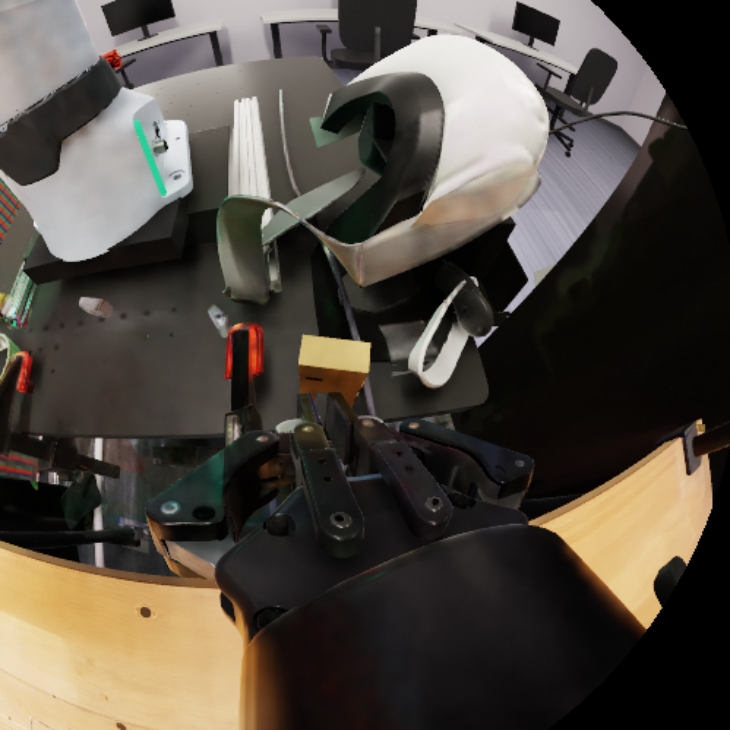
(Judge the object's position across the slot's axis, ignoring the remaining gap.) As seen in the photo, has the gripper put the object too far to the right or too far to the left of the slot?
It has put it too far to the right.
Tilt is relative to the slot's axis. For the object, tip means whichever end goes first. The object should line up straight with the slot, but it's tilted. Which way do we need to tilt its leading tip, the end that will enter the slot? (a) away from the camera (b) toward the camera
a
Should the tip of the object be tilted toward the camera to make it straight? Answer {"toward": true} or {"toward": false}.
{"toward": false}
